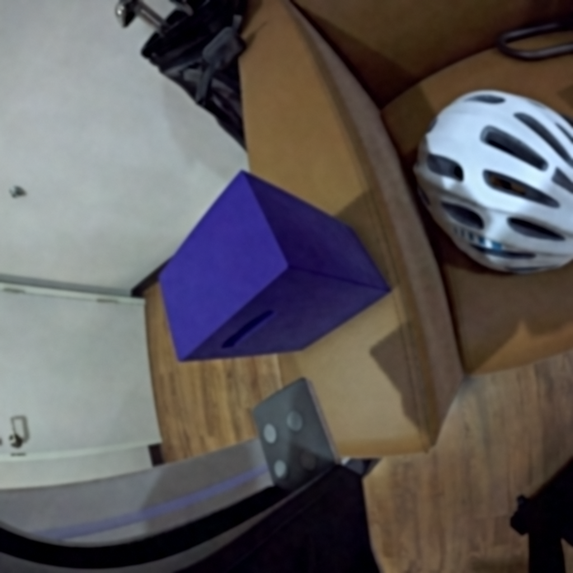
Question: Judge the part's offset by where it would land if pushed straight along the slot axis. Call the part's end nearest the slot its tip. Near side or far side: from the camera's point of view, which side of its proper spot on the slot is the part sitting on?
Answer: Far side
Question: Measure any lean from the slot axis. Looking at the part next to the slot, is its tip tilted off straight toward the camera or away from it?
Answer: Its tip is tilted off away from the camera.
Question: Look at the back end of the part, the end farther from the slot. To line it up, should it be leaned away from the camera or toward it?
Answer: Away
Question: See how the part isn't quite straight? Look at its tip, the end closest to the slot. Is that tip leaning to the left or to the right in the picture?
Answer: Right
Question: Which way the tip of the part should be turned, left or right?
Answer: It should be turned to the left.
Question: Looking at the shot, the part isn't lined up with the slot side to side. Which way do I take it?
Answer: Left
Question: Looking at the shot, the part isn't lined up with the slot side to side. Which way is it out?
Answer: Right
